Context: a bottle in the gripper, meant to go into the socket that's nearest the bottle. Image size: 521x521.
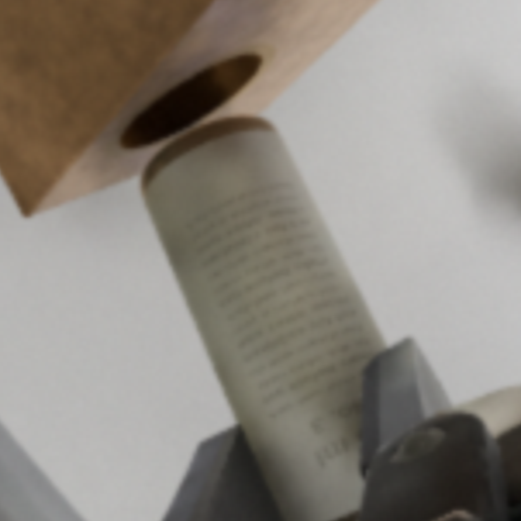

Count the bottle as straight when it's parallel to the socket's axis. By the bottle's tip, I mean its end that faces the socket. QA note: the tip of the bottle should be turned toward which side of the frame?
Left
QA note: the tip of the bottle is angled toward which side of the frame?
Right
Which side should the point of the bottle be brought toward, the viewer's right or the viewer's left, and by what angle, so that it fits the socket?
The viewer's left, 6°
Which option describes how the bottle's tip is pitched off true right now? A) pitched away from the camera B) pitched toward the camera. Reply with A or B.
A
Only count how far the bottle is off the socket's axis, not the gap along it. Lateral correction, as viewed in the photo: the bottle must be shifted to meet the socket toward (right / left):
Right
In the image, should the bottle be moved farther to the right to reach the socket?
Yes
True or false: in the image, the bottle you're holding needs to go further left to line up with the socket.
False
